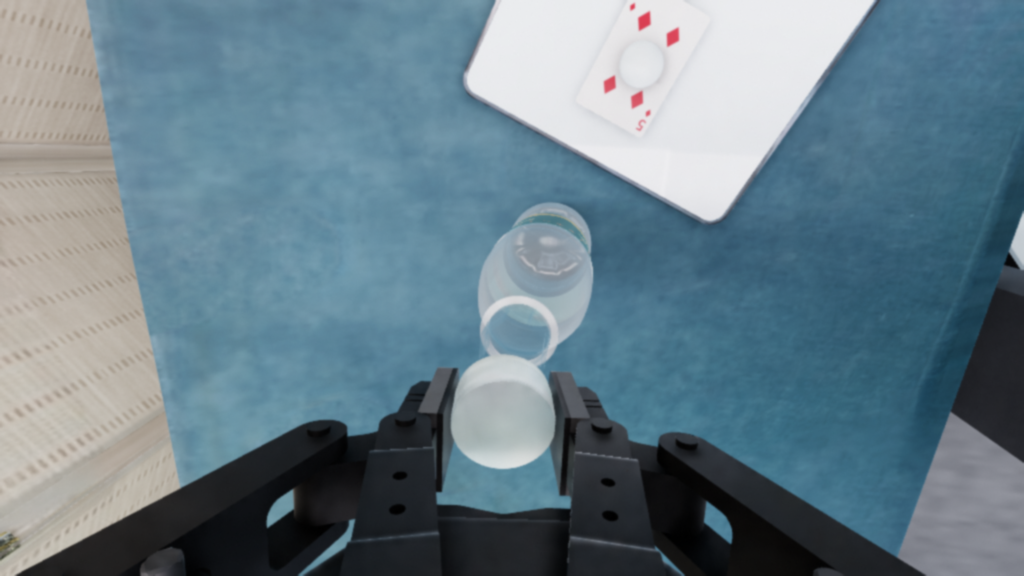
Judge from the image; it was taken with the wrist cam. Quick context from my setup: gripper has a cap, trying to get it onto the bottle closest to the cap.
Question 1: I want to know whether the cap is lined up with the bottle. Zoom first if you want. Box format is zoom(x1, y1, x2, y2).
zoom(440, 260, 650, 470)
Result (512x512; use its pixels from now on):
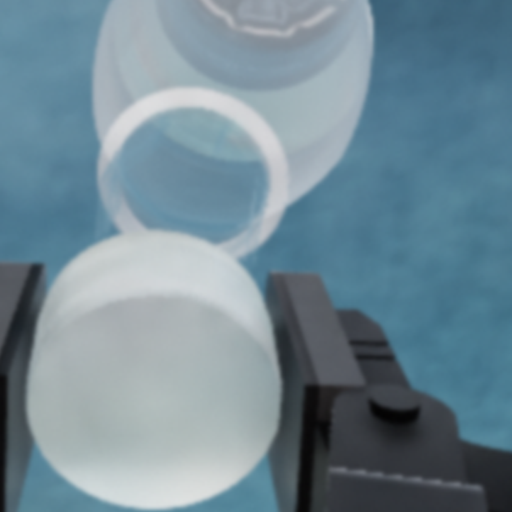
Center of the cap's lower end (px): (154, 331)
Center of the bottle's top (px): (176, 223)
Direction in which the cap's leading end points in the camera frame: [-0.01, -0.33, 0.94]
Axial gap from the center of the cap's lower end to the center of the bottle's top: 18 mm
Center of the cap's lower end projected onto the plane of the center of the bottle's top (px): (174, 271)
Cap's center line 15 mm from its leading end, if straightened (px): (133, 392)

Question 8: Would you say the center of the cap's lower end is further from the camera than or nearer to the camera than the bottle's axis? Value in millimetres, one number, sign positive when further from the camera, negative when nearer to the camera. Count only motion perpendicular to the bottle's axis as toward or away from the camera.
8

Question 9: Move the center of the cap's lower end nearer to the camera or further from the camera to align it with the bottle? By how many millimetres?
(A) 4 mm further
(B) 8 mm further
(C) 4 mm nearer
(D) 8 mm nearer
D

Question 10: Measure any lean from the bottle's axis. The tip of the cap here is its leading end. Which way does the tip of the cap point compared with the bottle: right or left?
Left
